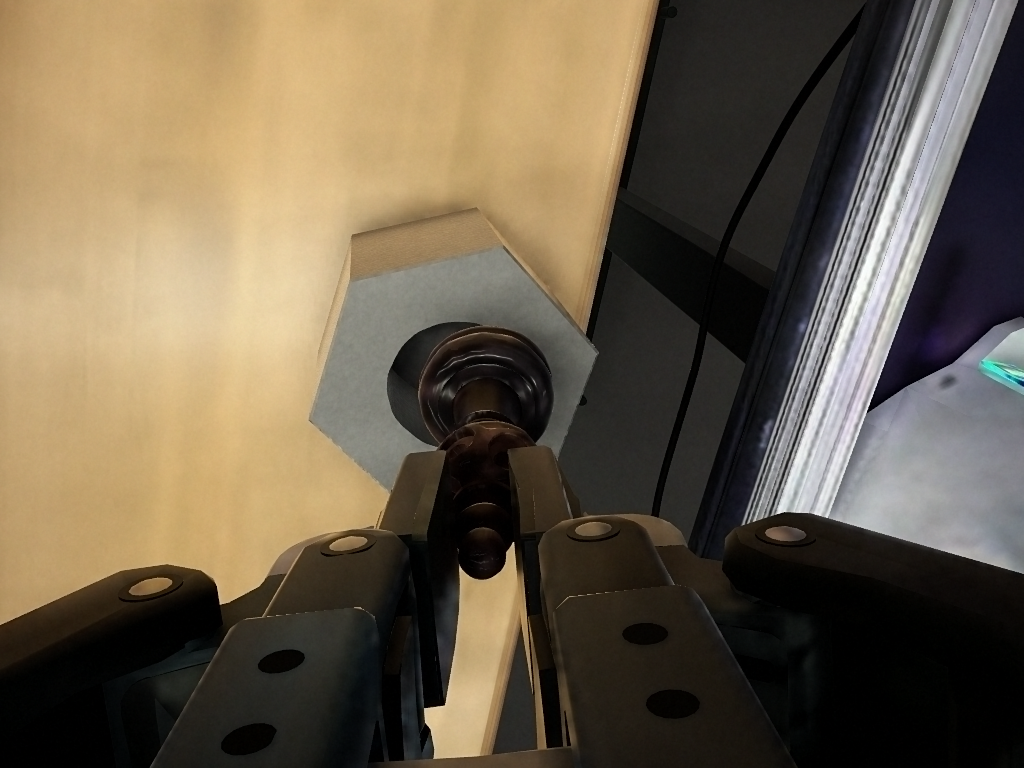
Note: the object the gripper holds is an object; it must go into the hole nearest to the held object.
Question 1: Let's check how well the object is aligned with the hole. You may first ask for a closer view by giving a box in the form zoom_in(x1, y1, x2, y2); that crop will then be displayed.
zoom_in(100, 120, 640, 660)
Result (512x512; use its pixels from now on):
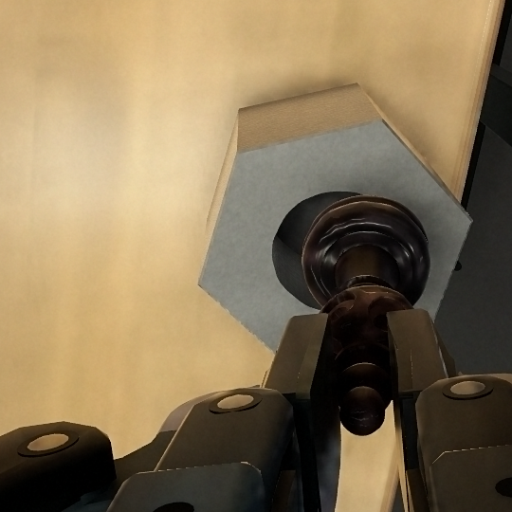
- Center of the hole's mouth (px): [337, 252]
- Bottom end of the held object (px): [366, 252]
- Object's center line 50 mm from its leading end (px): [365, 361]
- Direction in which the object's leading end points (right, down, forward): [-0.02, -0.37, 0.93]
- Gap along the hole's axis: 16.7 mm
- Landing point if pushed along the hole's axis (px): [357, 228]
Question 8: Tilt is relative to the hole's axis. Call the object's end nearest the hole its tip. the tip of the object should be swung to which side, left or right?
left
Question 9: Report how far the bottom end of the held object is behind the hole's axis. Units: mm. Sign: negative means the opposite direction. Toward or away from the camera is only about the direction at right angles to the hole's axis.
-4.4
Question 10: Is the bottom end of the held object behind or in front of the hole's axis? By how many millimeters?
In front, 4.4 mm
